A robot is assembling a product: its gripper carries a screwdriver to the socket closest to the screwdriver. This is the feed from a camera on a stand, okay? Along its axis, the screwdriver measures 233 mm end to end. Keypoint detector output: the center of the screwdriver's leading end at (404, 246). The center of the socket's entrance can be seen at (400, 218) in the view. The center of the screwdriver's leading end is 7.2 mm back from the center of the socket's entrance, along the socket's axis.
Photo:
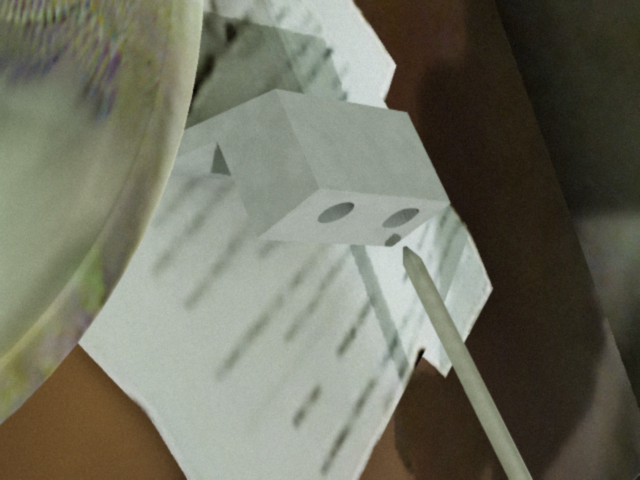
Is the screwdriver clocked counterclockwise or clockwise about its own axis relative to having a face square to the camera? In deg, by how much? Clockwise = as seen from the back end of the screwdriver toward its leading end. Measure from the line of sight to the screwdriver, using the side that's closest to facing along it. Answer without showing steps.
Counterclockwise, 32 degrees

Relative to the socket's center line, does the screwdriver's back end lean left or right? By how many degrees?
Right, 2 degrees

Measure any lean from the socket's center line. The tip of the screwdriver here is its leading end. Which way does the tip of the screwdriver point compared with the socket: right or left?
Left

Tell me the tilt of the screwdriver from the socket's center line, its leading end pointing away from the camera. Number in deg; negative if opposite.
0

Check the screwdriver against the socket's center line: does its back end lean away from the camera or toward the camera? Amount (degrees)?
0 degrees

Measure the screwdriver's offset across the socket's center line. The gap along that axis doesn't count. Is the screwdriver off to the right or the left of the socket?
It's off to the left.

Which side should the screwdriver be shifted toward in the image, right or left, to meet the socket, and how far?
Right, 2 mm

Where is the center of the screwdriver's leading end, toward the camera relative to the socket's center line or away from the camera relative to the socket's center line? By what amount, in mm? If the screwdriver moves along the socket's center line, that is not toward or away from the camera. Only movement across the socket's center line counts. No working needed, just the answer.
Away, 4 mm

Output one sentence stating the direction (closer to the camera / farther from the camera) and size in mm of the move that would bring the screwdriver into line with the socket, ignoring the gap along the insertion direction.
Move it 4 mm closer to the camera.
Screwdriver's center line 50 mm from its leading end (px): (480, 399)
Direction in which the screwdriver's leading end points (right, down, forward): [-0.40, -0.84, 0.37]
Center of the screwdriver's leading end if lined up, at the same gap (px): (410, 239)
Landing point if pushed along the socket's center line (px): (394, 225)
